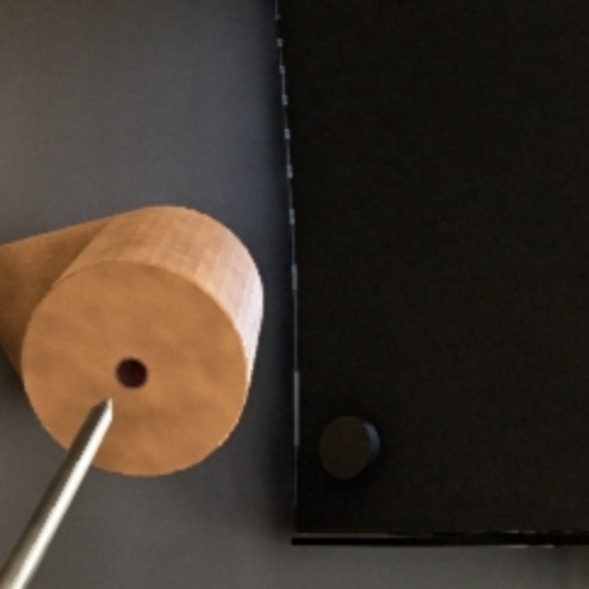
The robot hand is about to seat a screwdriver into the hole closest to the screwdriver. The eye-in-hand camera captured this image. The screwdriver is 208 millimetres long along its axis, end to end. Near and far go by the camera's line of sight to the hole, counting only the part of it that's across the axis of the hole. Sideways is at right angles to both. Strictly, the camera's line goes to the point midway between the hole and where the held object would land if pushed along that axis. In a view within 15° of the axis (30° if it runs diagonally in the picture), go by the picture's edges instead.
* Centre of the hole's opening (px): [131, 373]
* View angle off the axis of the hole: 25°
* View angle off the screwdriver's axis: 30°
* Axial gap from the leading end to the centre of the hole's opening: 12.9 mm
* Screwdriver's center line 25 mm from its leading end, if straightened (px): [73, 466]
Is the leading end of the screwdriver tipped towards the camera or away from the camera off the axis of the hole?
Towards
